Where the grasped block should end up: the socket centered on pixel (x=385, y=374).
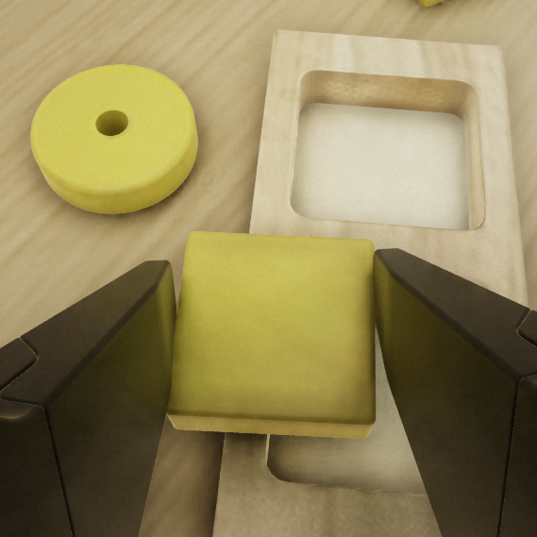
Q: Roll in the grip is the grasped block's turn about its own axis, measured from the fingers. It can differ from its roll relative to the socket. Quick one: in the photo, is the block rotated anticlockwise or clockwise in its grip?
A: It's rotated clockwise in its grip.
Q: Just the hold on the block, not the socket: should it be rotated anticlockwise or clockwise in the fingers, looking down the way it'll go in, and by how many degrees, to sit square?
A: Anticlockwise, 6°
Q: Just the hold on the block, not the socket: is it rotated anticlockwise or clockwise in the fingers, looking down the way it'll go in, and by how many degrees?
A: Clockwise, 6°
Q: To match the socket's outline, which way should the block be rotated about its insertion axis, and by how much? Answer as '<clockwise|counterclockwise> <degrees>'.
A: clockwise 2
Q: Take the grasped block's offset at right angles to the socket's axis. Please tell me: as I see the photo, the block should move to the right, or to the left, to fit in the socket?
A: To the right
